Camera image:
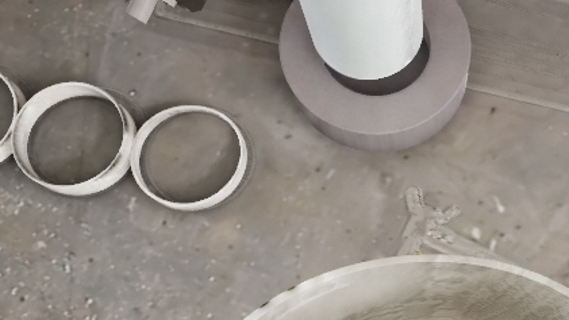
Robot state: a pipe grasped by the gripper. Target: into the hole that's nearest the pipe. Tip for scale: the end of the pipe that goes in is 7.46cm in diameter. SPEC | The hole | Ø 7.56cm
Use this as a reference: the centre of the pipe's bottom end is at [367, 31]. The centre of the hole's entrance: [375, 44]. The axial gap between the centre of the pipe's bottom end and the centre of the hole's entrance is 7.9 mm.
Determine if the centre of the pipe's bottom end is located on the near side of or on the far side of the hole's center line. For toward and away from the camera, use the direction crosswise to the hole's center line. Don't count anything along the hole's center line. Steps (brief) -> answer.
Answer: Leading end at [367, 31], hole at [375, 44]
Gap along the axis ≈ 7.9 mm
Pushed straight in, it lands at [368, 37]
Its miss has a component of 7.0 px to the far side
Scale that way ≈ 1.35 px/mm
Offset = 7.0 / 1.35 = 5.2 mm
Answer: far side
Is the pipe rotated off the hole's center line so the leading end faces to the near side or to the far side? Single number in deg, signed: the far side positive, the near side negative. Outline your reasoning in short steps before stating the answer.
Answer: If it were straight, the pipe would be seen about 33° from end-on
It's seen about 38° from end-on
Its rear end leans 38 - 33 = 5° to the far side, so its leading end points to the near side
Answer: -5
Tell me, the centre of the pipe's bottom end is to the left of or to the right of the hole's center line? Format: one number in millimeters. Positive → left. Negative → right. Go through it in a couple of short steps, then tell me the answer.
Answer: Leading end at [367, 31], hole at [375, 44]
Gap along the axis ≈ 7.9 mm
Pushed straight in, it lands at [368, 37]
Its miss has a component of 6.0 px left
Scale that way ≈ 1.48 px/mm
Offset = 6.0 / 1.48 = 4.1 mm
Answer: 4.1
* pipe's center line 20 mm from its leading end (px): [364, 10]
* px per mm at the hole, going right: 1.5
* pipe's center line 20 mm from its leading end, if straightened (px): [365, 12]
